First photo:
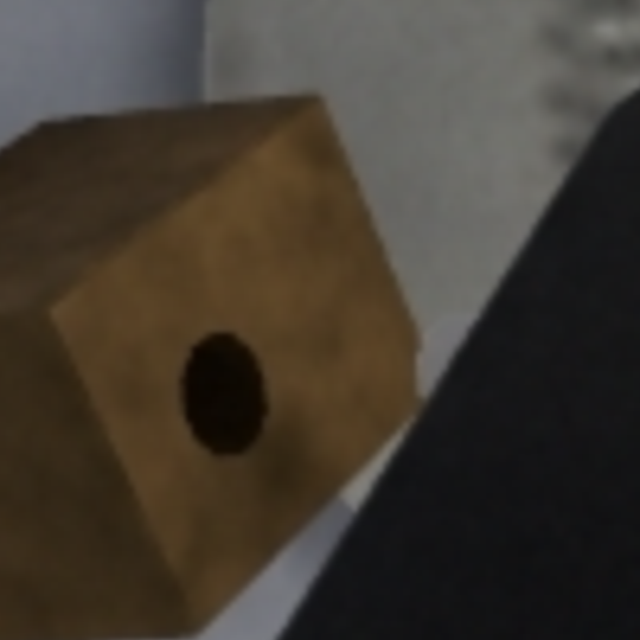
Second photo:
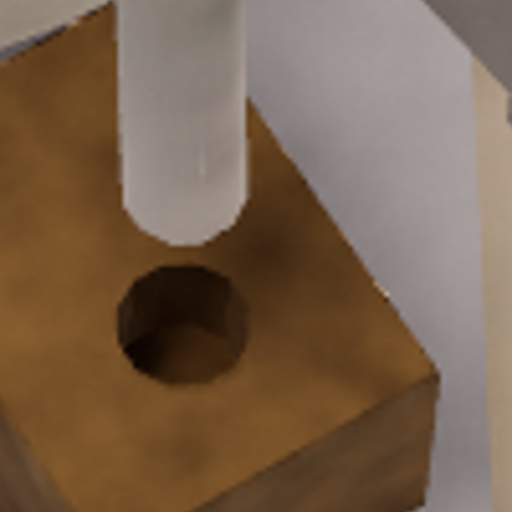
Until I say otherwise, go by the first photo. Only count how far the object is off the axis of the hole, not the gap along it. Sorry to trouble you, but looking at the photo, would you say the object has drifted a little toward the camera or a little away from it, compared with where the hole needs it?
away

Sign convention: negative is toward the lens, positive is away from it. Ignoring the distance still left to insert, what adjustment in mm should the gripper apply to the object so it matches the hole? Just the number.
-2.7
